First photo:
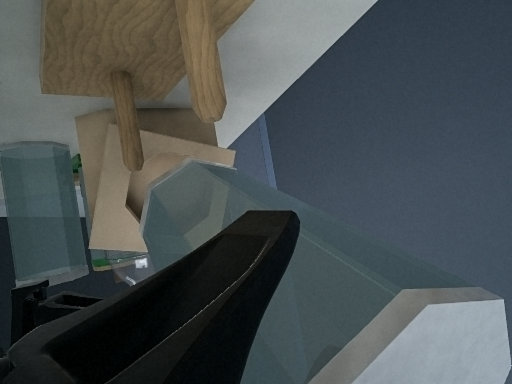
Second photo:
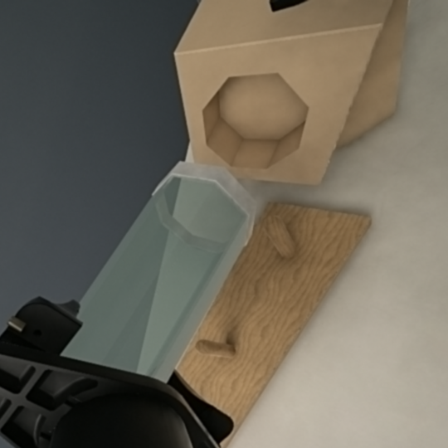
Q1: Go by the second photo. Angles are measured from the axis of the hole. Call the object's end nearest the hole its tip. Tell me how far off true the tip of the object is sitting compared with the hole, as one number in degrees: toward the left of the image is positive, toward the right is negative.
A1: -6°
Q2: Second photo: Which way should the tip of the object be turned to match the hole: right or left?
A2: Left
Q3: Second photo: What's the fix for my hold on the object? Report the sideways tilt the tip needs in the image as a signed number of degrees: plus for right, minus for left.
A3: -6°
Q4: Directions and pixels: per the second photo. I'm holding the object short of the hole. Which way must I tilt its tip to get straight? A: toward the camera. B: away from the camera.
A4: A
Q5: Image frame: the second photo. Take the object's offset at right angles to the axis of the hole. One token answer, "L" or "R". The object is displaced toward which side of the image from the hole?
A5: L
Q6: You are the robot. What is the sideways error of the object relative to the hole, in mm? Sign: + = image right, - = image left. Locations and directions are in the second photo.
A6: -5.8 mm
